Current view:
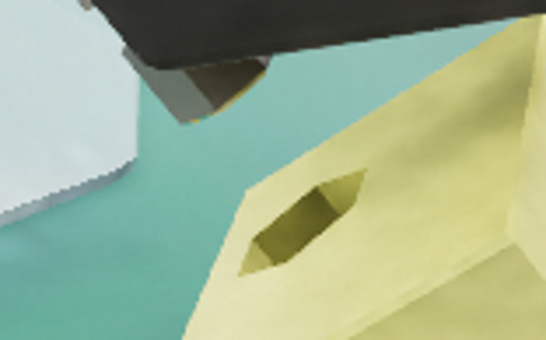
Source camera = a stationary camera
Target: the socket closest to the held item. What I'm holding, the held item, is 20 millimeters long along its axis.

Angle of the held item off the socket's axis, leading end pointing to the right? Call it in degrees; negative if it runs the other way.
+1
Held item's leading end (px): (234, 89)
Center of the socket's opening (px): (301, 222)
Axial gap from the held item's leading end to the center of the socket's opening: 11 mm
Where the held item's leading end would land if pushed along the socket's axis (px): (322, 199)
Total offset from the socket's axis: 3 mm
